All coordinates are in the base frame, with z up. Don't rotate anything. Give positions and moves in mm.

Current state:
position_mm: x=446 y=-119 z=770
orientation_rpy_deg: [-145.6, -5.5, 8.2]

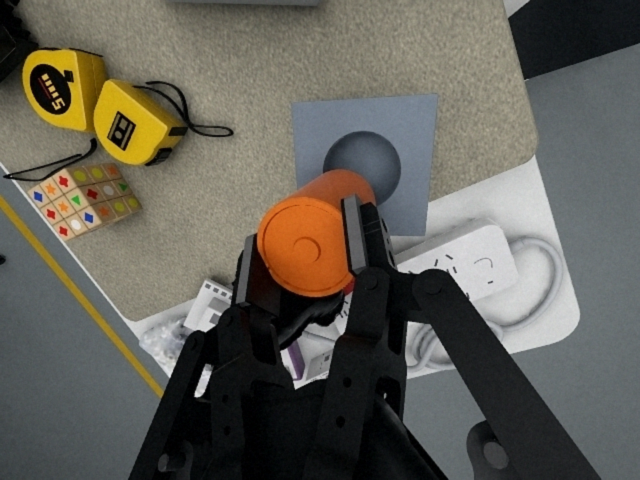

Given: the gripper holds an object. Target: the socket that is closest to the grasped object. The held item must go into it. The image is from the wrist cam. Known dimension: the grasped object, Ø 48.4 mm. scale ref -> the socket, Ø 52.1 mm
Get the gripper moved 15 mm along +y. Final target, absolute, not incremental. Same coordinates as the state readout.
x=446 y=-104 z=770
